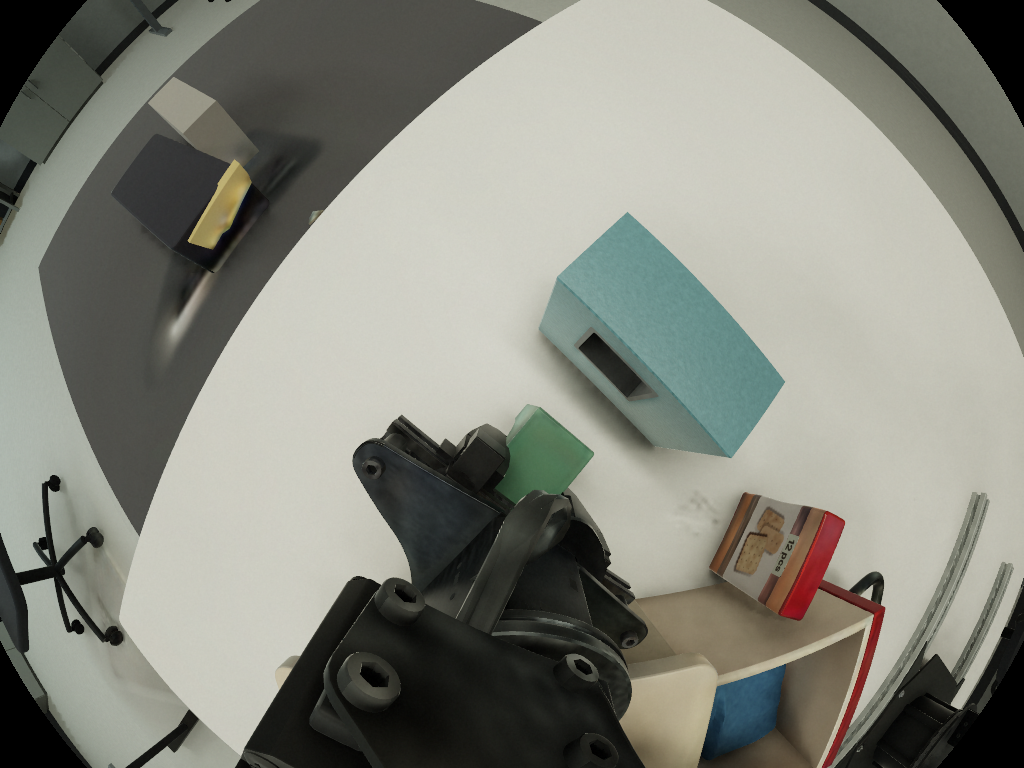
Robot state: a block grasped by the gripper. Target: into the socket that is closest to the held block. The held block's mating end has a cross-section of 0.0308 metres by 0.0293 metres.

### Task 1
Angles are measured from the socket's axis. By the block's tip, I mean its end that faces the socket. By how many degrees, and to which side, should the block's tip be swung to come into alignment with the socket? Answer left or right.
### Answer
5 degrees, right
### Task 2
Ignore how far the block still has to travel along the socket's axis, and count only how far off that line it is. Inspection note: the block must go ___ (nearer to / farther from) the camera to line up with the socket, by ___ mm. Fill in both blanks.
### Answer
Nearer to, 3.8 mm
